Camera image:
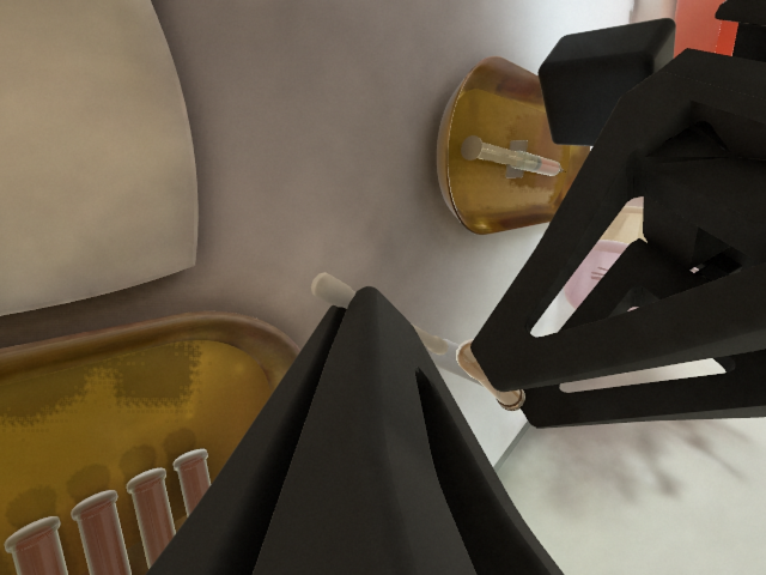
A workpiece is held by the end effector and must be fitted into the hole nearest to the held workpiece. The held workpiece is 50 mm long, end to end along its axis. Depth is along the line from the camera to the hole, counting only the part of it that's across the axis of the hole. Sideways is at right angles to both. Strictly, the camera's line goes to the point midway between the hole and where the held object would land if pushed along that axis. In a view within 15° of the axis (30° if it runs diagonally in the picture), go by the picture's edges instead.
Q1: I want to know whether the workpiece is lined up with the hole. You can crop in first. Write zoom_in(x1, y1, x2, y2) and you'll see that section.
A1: zoom_in(380, 290, 500, 410)
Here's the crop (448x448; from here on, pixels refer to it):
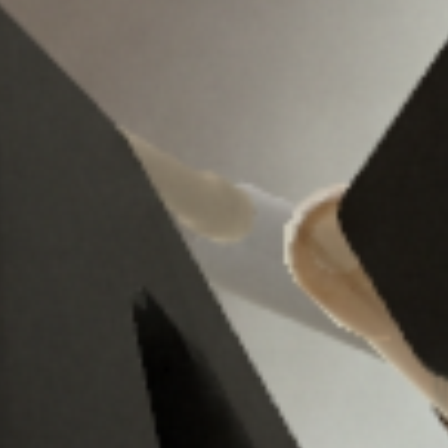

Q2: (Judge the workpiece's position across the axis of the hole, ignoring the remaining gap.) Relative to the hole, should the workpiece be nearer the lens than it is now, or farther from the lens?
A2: Nearer

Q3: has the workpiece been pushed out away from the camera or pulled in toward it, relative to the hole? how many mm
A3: pushed out away from the camera, 2 mm

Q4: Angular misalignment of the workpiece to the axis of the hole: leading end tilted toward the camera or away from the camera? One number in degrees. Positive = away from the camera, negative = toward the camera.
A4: +13

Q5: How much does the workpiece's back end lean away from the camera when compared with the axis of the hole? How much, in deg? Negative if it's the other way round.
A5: -13

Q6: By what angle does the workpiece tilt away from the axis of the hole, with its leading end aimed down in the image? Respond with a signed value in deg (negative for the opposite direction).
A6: -5

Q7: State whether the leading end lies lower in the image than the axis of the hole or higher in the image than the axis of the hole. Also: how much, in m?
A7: 0.004 m lower

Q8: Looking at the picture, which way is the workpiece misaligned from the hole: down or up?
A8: Down
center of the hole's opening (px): (342, 242)
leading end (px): (228, 214)
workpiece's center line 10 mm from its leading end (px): (174, 186)
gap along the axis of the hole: 0.010 m
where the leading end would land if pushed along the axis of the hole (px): (287, 266)
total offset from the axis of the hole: 0.005 m
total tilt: 14°
